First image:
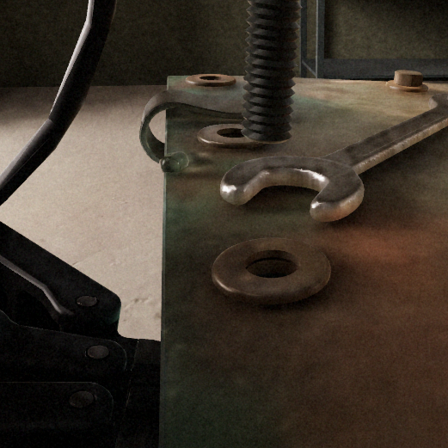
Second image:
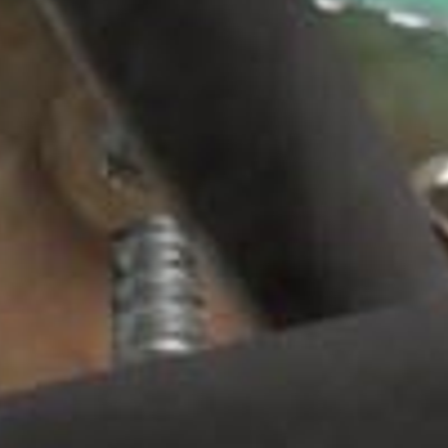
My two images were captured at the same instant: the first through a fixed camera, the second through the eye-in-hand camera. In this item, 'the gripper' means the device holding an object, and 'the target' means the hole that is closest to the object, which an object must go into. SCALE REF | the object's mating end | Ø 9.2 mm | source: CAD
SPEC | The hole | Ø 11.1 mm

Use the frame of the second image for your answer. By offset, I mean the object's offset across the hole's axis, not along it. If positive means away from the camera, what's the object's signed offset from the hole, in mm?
-1.6 mm
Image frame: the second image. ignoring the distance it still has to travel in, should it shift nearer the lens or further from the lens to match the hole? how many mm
further from the lens, 1.6 mm
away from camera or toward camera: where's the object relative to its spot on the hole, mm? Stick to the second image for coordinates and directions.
toward camera, 1.6 mm
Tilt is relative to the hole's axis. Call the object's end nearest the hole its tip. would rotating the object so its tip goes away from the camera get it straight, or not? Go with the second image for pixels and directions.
yes
